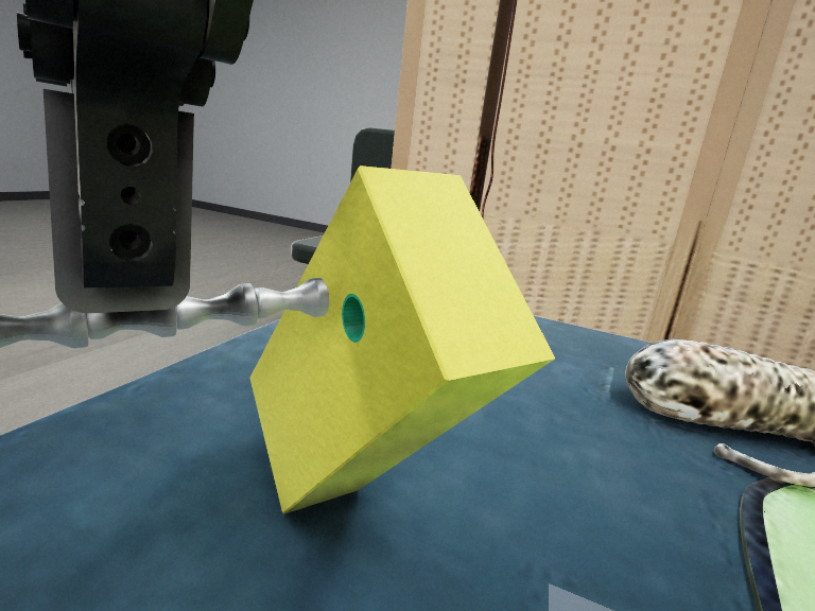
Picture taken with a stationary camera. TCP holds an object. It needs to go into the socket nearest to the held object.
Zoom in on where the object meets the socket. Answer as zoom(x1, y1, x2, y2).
zoom(160, 180, 380, 400)
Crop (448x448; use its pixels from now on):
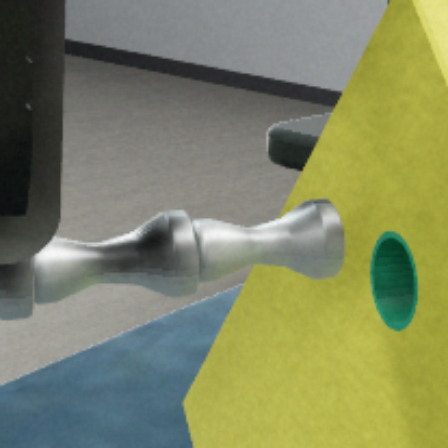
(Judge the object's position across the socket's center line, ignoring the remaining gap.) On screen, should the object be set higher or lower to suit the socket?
lower
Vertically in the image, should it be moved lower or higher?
Lower
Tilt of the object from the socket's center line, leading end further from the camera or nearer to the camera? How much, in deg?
1 degree nearer
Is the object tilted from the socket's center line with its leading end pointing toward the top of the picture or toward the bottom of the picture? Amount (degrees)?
1 degree up
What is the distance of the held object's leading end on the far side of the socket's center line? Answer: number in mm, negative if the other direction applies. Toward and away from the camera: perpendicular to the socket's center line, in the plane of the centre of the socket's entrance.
+3
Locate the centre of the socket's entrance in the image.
(393, 280)
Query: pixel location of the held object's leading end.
(330, 238)
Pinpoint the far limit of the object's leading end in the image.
(314, 240)
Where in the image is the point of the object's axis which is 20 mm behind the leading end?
(164, 254)
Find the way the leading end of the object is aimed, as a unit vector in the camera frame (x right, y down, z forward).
[0.83, -0.10, 0.55]
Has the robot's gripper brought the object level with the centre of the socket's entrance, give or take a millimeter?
no
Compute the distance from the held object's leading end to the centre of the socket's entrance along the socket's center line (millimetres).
7
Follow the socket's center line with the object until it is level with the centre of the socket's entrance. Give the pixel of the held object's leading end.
(379, 234)
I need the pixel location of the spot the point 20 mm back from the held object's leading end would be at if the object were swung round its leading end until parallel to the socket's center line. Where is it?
(165, 249)
